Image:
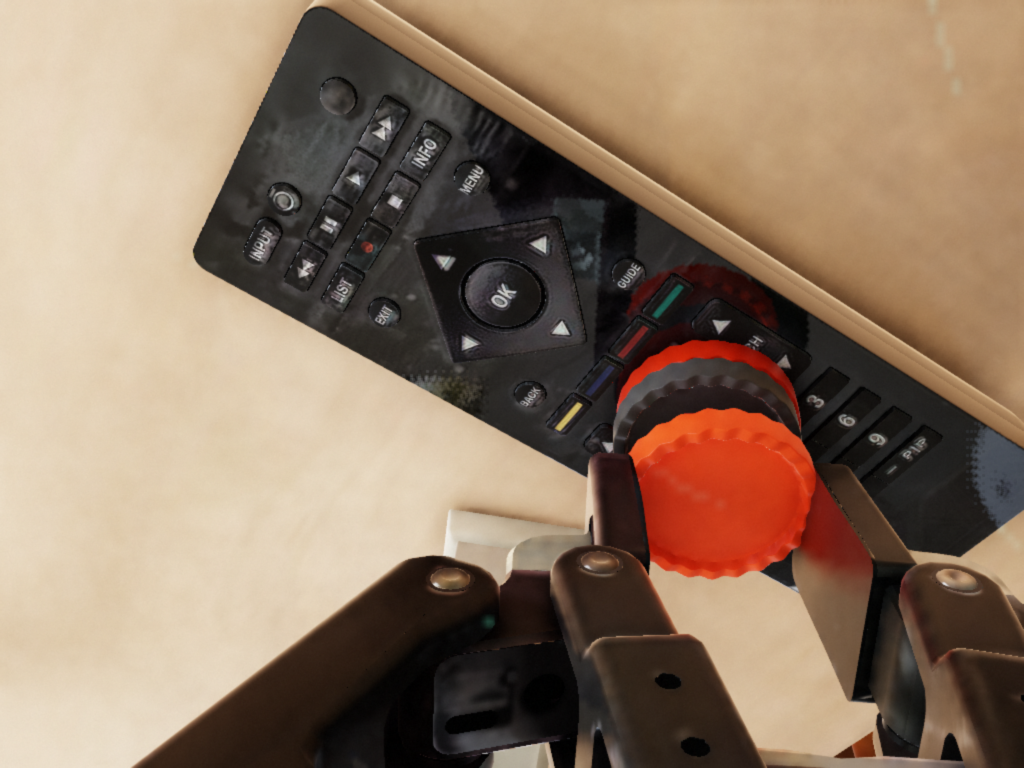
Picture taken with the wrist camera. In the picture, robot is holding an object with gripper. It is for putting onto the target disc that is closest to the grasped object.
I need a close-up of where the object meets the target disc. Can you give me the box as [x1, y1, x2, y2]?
[530, 210, 870, 550]
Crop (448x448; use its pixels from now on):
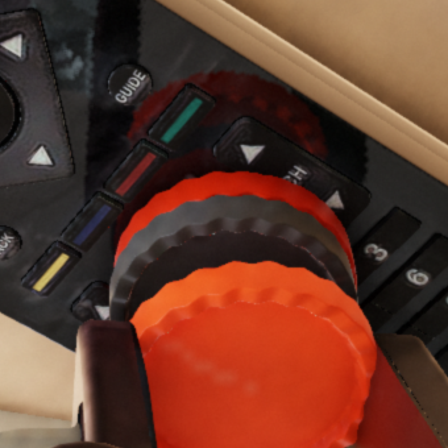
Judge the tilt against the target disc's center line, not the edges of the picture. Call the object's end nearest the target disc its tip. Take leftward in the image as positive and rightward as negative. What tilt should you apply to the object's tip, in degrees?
-3°
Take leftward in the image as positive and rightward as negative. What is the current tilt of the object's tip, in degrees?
3°
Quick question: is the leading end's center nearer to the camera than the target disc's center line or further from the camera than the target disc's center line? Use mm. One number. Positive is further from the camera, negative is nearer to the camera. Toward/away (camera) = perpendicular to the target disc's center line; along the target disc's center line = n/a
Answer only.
-0.2
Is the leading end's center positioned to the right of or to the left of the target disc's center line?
right
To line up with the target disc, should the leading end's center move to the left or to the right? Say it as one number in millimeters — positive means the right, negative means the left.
-0.7
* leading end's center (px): [242, 361]
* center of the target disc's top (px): [232, 320]
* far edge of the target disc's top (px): [242, 410]
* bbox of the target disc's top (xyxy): [109, 220, 358, 409]
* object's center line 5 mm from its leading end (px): [247, 387]
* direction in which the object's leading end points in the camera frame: [0.05, -0.58, 0.82]
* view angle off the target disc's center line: 40°
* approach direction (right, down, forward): [0.09, -0.58, 0.81]
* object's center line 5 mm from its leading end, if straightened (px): [245, 387]
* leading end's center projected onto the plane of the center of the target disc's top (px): [237, 318]
